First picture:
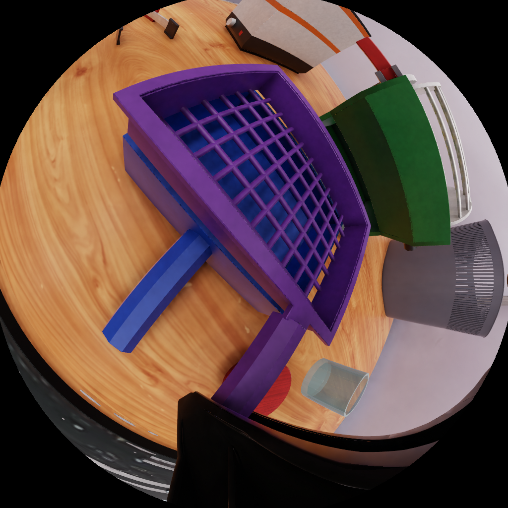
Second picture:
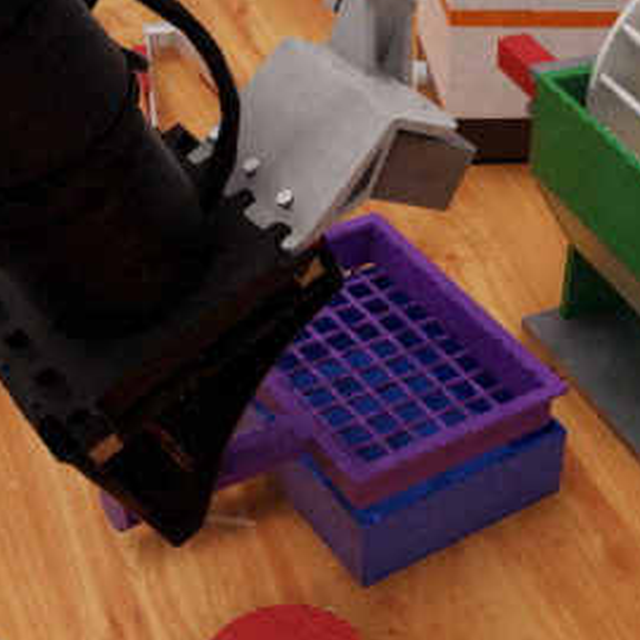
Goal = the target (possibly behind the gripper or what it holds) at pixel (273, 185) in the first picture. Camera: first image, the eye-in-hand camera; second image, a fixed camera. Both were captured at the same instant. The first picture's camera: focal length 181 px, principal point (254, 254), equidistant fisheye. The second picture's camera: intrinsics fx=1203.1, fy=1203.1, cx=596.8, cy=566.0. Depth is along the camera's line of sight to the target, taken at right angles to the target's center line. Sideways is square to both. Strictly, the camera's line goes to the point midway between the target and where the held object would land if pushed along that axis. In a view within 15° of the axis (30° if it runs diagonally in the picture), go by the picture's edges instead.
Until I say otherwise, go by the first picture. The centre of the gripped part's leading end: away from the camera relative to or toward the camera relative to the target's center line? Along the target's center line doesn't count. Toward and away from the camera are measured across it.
Toward
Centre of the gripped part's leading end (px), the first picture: (281, 190)
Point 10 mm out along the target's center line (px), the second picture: (374, 361)
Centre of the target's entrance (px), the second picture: (374, 379)
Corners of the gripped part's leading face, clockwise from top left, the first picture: (127, 133), (257, 87), (346, 227), (300, 327)
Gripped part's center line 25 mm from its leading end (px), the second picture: (366, 325)
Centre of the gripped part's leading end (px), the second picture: (366, 372)
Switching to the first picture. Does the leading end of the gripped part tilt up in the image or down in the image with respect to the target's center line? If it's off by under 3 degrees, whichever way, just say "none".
none
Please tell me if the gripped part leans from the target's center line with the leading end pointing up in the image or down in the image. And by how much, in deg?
Up, 1 degree
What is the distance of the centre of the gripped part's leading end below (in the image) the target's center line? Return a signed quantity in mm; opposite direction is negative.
+4.4
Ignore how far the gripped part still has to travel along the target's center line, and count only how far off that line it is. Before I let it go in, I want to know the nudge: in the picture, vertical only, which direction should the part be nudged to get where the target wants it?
Up
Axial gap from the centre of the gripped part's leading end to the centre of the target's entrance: 8.9 mm
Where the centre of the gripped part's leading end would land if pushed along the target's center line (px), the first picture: (271, 194)
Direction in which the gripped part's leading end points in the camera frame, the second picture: [-0.15, 0.65, 0.75]
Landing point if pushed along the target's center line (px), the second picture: (366, 388)
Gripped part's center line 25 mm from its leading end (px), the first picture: (319, 176)
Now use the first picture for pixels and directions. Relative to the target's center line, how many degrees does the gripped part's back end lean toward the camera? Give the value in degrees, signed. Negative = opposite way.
-1
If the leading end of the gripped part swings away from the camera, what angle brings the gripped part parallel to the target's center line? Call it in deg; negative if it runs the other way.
+1
